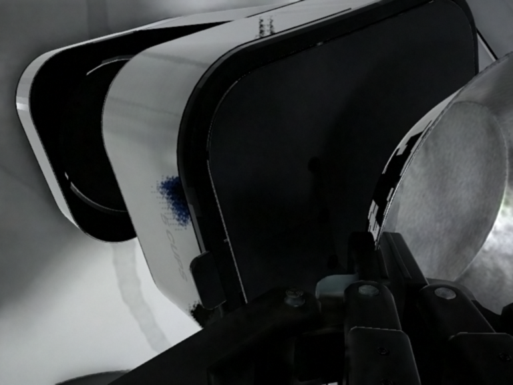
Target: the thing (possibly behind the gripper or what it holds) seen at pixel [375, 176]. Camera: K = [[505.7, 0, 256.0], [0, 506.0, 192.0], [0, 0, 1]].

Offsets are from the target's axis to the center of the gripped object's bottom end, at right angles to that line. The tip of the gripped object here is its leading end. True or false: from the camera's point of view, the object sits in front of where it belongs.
False

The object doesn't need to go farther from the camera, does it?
No, it doesn't.

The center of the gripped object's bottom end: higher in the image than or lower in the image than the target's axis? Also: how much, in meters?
0.0056 m lower

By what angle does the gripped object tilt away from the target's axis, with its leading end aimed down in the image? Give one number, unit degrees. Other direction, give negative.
-6

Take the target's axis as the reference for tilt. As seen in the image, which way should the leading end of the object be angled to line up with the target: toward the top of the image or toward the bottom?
bottom

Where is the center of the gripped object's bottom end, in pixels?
(438, 204)

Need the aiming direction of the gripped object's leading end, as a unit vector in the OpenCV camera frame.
[-0.57, -0.30, 0.76]

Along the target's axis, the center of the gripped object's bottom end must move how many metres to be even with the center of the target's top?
0.0208 m

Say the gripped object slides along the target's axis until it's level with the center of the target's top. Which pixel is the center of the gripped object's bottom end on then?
(397, 194)

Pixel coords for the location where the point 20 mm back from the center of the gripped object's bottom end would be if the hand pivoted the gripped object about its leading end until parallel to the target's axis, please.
(484, 216)
